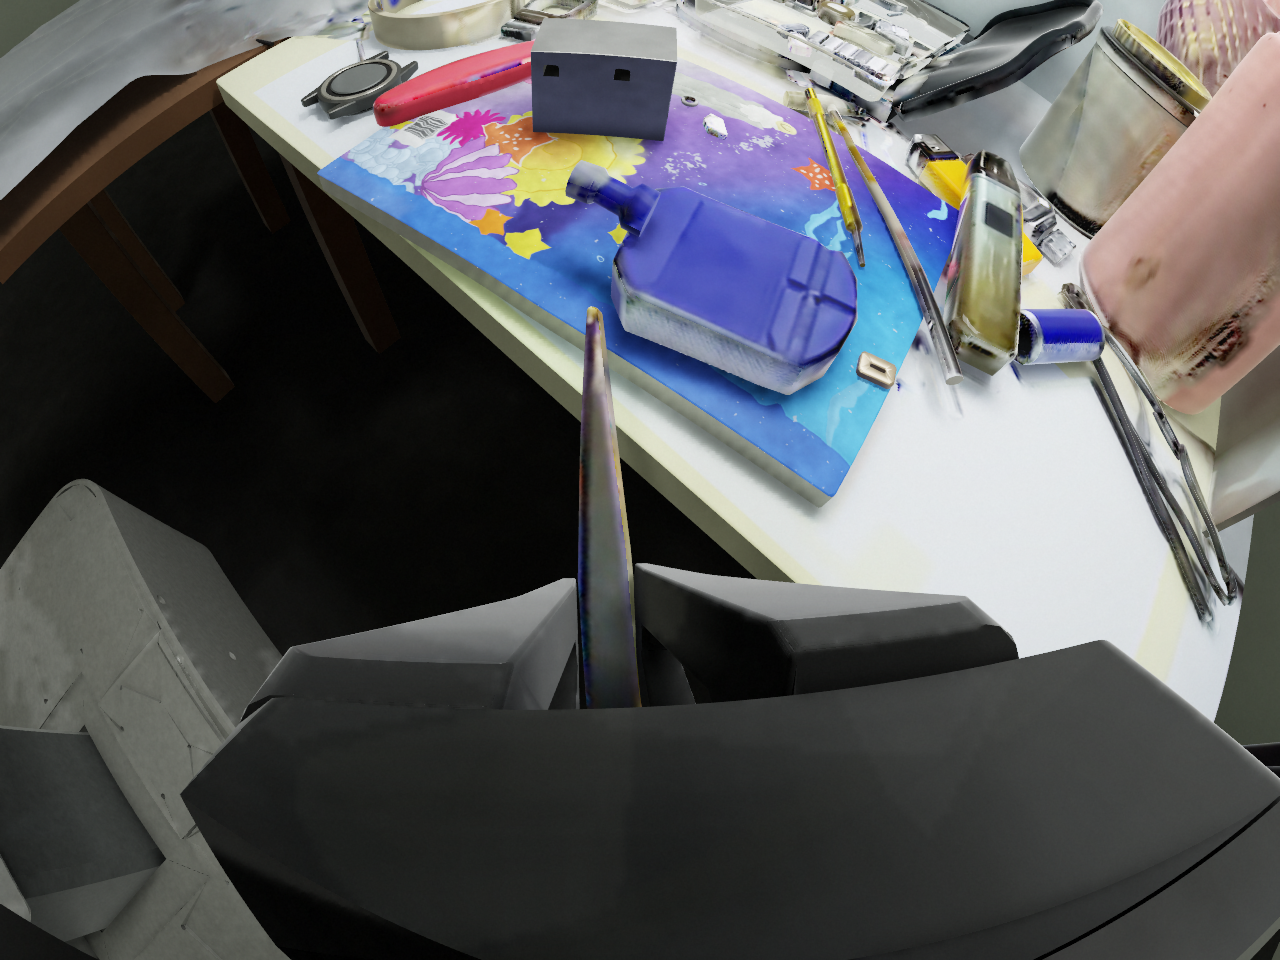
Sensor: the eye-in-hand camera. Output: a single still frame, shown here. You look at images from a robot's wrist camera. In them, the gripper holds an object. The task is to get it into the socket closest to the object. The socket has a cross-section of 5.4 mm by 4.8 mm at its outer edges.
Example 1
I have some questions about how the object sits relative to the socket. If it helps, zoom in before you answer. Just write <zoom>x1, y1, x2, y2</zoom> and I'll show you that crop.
<zoom>220, 0, 850, 630</zoom>
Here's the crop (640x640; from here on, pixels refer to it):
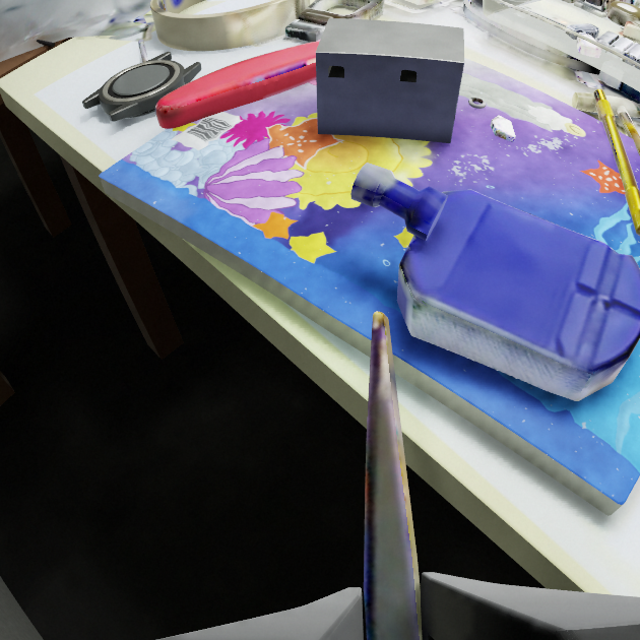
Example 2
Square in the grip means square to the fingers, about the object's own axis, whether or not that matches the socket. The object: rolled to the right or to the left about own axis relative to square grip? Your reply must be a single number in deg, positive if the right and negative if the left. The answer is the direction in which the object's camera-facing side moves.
-21
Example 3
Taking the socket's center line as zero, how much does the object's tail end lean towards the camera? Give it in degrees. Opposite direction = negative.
-13
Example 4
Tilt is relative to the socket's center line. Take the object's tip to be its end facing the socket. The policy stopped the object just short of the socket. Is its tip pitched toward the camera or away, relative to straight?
Its tip is pitched toward the camera.
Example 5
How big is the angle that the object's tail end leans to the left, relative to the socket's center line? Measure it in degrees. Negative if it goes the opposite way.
-7
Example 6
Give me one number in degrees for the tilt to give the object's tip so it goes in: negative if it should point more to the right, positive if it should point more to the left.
-7°
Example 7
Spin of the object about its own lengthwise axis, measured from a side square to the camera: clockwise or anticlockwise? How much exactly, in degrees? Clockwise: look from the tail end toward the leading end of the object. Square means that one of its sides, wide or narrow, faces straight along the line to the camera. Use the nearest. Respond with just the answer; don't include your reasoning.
19° anticlockwise
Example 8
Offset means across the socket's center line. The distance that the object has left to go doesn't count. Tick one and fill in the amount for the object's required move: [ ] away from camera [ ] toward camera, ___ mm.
Away from camera, 7 mm
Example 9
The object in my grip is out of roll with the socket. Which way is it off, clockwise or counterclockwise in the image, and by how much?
Counterclockwise, by 22°.
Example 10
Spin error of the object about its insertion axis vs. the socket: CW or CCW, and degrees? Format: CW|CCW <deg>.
CCW 22
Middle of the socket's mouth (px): (408, 76)
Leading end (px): (379, 312)
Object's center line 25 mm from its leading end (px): (385, 429)
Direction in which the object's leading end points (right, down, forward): [-0.06, -0.99, 0.13]
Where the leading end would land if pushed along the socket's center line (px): (408, 59)
